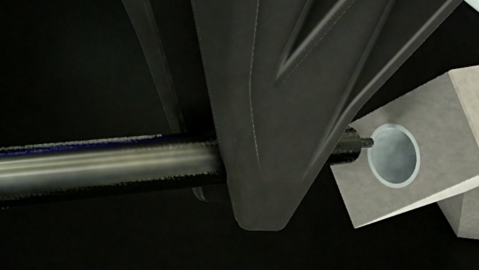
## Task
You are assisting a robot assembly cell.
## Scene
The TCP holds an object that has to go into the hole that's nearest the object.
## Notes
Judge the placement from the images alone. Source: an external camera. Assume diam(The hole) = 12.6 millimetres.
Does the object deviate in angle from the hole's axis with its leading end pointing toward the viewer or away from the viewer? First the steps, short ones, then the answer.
Leading end at (371, 142)
50 mm back along its center line: (207, 158)
If it were straight, that would be at (201, 182)
The difference has a component of 10.6 px toward the viewer
At about 3.77 px/mm, that's 10.6 / 3.77 = 2.8 mm
Its back end leans asin(2.8 / 50) = 3° that way, so its leading end points away from the viewer
Final answer: away

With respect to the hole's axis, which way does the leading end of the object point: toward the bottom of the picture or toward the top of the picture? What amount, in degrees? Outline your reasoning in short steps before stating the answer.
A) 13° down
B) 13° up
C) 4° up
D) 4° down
Leading end at (371, 142)
50 mm back along its center line: (207, 158)
If it were straight, that would be at (201, 182)
The difference has a component of 21.8 px toward the top of the picture
At about 5.63 px/mm, that's 21.8 / 5.63 = 3.9 mm
Its back end leans asin(3.9 / 50) = 4° that way, so its leading end points toward the bottom of the picture
Final answer: D

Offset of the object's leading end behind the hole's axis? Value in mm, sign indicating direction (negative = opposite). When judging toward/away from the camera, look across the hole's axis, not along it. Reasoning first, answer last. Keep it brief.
Leading end at (371, 142), hole at (393, 155)
Gap along the axis ≈ 7.2 mm
Pushed straight in, it lands at (391, 137)
Its miss has a component of 3.0 px toward the viewer
Scale that way ≈ 3.58 px/mm
Offset = 3.0 / 3.58 = 0.8 mm
Final answer: -0.8

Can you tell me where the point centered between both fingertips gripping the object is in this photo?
(238, 214)

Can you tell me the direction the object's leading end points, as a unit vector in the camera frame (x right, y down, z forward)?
[0.62, -0.08, 0.78]

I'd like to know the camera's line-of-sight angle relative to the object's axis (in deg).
36°

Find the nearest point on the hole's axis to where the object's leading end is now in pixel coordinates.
(373, 160)

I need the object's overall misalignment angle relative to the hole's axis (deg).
5°
